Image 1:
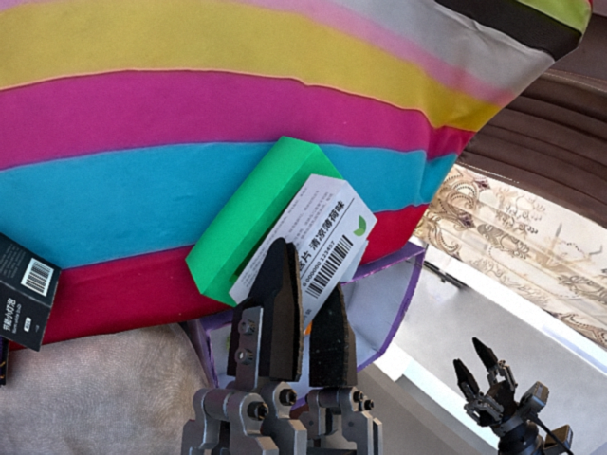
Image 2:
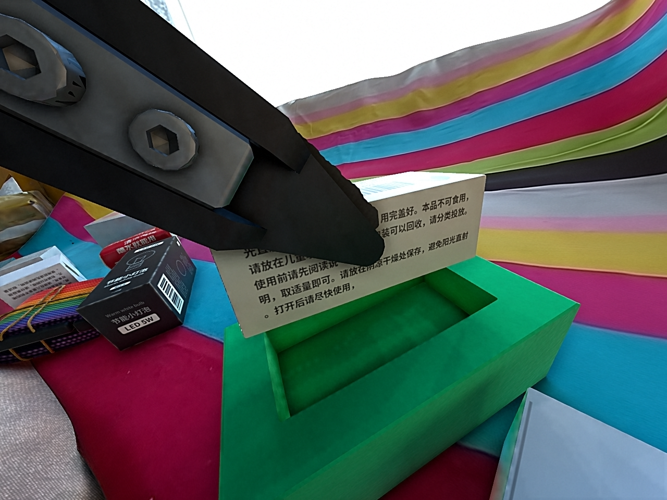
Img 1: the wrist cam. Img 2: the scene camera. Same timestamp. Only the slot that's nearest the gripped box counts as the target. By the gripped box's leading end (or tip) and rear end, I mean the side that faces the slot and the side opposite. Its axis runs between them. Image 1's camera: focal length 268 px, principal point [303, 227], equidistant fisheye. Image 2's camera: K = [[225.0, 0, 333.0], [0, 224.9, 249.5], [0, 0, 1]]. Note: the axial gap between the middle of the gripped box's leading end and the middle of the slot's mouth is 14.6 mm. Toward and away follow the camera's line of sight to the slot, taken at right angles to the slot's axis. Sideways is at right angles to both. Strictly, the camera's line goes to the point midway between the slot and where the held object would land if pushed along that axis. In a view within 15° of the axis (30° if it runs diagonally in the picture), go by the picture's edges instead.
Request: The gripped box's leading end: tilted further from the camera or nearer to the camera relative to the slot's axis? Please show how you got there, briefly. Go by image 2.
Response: If it were straight, the gripped box would be seen about 54° from end-on
It's seen about 61° from end-on
Its rear end leans 61 - 54 = 7° further from the camera, so its leading end points nearer to the camera
=> nearer
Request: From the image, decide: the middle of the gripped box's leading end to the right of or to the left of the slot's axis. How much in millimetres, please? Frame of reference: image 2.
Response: left, 3.6 mm
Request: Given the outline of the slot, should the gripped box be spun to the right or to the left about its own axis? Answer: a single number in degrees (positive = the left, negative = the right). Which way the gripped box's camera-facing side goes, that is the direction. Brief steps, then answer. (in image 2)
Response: Across its leading end, its midline runs from [244, 303] to [437, 242]
Matched to the slot, that would run from [244, 304] to [436, 242]
So it's rolled about 1° to the left
=> -1
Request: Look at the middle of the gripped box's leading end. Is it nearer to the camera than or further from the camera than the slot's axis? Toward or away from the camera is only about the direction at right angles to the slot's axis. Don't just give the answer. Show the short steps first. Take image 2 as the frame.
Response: Image 2: leading end at [353, 269], slot at [372, 314]
Image 1: leading end at [290, 247], slot at [286, 242]
Let g be the gap along the axis, d the offset away from image 2's camera, and s the offset to the right in image 2
s ≈ -3.6 mm
In image 2 it looks 15.7 mm out along the axis: 0.67 g + 0.74 d + 0.02 s = 15.7
In image 1 it looks 3.5 mm out along the axis: 0.68 g - 0.69 d + 0.24 s = 3.5
Solving: g = 14.6 mm, d = 8.1 mm
=> further
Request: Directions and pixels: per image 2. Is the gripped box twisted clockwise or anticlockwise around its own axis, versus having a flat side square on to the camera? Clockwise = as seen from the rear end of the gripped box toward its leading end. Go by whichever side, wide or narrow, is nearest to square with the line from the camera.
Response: anticlockwise
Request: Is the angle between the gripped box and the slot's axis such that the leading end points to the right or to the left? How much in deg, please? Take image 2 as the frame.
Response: left, 4 degrees
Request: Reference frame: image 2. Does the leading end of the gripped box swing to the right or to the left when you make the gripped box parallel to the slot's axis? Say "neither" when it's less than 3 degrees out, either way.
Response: right
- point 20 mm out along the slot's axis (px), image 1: [305, 258]
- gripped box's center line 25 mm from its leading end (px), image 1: [320, 265]
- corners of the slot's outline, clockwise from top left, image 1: [309, 175], [338, 207], [267, 298], [227, 280]
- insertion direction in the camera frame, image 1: [-0.56, -0.40, 0.72]
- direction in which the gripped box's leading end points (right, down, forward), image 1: [-0.58, -0.27, 0.77]
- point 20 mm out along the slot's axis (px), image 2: [364, 268]
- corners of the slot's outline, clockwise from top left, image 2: [262, 327], [423, 254], [499, 298], [278, 424]
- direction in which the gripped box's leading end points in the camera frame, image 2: [0.14, 0.91, 0.40]
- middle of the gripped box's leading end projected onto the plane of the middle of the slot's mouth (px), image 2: [359, 299]
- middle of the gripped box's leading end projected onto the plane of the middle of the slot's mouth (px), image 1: [276, 235]
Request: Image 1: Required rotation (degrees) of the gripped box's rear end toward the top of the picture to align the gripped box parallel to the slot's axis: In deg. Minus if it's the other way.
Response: -6
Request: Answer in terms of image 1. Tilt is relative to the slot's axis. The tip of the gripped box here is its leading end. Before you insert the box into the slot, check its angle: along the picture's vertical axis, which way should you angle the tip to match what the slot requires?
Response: Up
